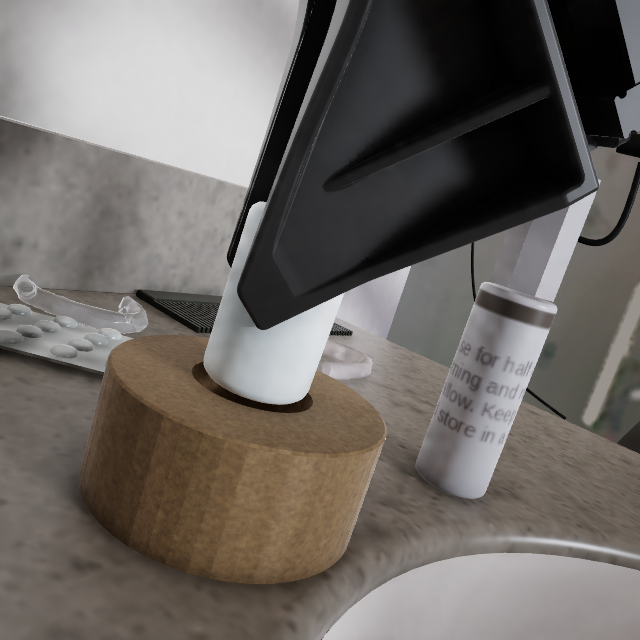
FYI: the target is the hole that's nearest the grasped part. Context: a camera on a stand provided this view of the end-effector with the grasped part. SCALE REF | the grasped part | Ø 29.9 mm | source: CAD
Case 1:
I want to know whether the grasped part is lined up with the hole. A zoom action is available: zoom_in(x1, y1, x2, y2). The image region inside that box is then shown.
zoom_in(90, 240, 350, 500)
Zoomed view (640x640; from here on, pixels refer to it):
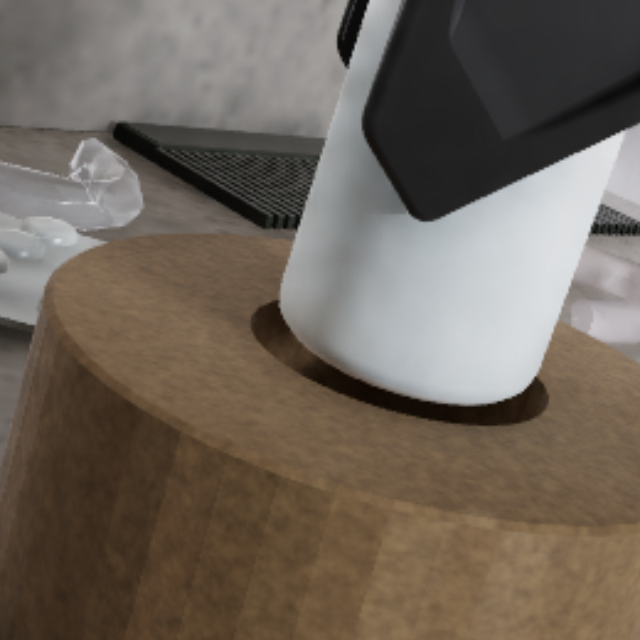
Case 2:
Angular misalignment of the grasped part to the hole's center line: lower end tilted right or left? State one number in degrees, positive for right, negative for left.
-2
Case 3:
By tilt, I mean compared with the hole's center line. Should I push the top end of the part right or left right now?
Left
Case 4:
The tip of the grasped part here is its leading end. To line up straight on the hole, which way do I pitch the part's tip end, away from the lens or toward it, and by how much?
Toward the lens, 4°
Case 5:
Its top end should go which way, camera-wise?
Away from the camera.
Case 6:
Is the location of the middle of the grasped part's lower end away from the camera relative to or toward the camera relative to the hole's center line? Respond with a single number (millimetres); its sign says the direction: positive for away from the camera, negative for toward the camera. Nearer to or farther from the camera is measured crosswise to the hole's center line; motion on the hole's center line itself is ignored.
-0.8
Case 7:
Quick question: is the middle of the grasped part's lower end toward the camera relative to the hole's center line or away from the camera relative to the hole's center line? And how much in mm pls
Toward, 0.8 mm
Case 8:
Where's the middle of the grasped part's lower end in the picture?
(404, 345)
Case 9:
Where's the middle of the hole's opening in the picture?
(402, 356)
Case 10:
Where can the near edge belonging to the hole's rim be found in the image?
(386, 409)
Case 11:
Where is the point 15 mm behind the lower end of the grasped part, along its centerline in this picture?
(445, 223)
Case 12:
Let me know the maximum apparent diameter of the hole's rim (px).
309 px
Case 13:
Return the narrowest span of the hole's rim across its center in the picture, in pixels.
100 px
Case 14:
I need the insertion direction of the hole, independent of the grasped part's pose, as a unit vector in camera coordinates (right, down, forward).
[-0.30, 0.94, 0.19]
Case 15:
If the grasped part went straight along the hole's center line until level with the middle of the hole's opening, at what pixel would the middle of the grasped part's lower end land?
(400, 358)
